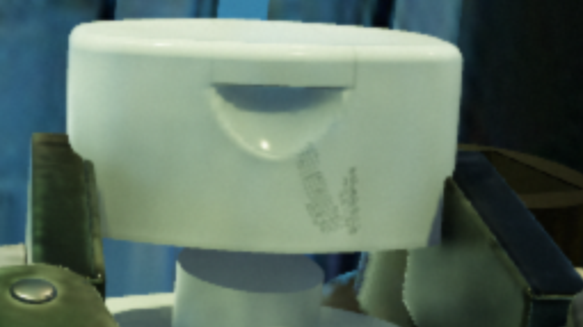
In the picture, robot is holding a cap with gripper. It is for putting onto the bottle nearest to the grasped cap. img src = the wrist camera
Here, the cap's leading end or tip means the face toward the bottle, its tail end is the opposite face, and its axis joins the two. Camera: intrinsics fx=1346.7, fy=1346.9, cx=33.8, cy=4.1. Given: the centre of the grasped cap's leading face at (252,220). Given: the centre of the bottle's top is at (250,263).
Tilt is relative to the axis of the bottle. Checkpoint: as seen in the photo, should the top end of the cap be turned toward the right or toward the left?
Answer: right

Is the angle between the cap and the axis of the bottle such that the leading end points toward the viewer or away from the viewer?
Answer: toward

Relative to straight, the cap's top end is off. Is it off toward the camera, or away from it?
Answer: away

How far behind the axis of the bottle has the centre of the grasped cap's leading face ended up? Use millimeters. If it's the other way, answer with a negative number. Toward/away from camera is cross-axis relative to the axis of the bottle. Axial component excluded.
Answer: -0.3

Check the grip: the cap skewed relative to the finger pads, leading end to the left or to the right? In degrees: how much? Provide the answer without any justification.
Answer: 1° right

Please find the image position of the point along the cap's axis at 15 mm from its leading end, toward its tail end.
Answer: (258,100)

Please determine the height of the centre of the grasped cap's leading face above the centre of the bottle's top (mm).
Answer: 5.6

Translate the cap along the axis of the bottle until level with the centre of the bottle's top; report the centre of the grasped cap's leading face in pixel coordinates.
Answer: (248,263)

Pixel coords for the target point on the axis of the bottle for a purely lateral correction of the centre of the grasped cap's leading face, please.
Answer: (254,219)

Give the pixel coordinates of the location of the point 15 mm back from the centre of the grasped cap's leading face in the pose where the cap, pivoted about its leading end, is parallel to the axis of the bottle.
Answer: (263,102)
